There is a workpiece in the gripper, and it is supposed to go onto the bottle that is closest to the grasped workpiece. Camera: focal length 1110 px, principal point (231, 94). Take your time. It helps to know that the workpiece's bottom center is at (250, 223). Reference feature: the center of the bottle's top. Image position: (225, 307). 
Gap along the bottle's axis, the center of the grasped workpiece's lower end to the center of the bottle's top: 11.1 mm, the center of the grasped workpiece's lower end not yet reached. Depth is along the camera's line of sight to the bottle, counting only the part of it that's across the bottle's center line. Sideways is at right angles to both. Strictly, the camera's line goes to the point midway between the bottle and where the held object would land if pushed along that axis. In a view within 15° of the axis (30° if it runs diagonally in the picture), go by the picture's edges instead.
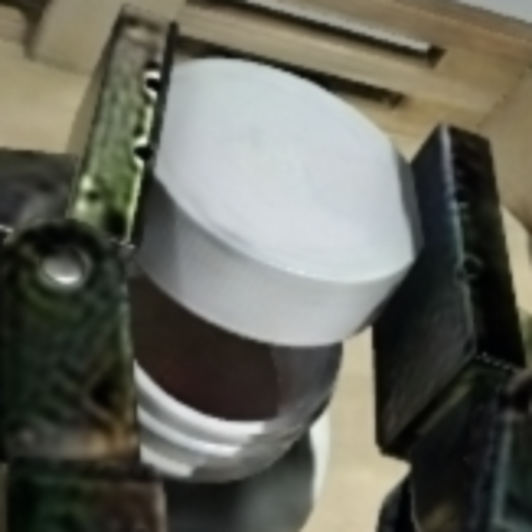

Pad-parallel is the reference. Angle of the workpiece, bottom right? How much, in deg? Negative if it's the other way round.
0.4
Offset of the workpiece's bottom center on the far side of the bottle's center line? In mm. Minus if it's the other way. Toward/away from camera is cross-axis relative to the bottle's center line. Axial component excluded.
4
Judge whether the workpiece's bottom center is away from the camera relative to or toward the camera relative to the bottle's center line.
away
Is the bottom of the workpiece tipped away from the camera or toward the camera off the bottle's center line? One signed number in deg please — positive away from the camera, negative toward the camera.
-10.2
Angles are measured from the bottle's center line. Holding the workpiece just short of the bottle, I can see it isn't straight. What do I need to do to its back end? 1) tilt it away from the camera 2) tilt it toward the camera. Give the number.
2
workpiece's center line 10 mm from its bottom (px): (281, 167)
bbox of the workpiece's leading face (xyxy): [102, 119, 389, 347]
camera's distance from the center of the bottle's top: 15.0 cm
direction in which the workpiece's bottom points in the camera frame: [-0.38, 0.76, 0.54]
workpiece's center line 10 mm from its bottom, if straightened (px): (282, 179)
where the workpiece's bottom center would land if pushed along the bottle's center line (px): (217, 267)
